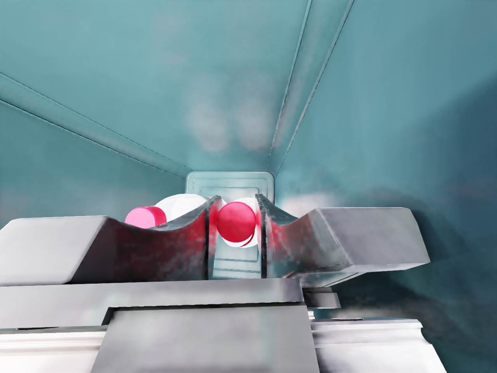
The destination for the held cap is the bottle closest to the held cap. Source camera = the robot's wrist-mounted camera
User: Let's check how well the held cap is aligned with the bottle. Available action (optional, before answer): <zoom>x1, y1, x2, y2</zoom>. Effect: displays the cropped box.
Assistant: <zoom>190, 160, 290, 260</zoom>
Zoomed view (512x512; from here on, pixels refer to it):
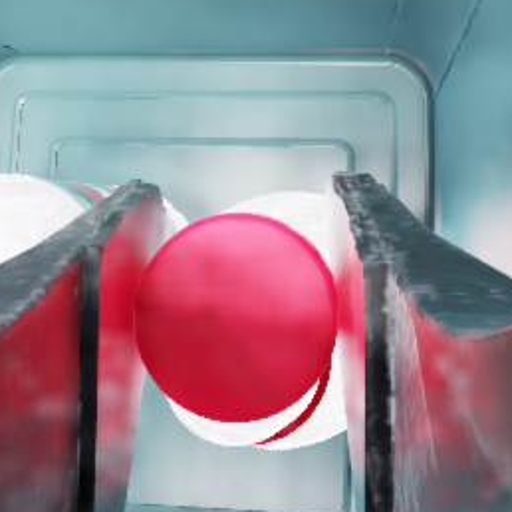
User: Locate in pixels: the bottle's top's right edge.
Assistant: [306, 372]
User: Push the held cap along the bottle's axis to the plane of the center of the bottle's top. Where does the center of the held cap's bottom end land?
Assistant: [246, 306]
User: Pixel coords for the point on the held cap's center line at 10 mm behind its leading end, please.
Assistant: [237, 314]
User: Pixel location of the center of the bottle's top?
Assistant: [232, 370]
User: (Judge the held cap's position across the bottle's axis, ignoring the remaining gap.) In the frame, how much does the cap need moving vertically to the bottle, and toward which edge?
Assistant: 10.7 mm, toward the bottom edge
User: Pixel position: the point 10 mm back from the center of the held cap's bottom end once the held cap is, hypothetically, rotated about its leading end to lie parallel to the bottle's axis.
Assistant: [231, 315]
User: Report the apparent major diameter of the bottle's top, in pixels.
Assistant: 152
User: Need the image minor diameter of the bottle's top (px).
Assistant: 144
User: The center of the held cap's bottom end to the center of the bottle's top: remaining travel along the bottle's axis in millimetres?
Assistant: Can't tell exactly from nearly end-on: roughly 1 to 16 mm. A look from the side would settle it.
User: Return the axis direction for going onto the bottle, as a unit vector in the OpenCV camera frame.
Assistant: [0.10, 0.10, 0.99]
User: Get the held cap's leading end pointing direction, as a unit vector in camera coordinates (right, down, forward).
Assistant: [0.02, 0.12, 0.99]
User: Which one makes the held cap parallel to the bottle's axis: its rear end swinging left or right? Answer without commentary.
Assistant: left
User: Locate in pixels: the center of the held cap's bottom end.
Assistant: [243, 308]
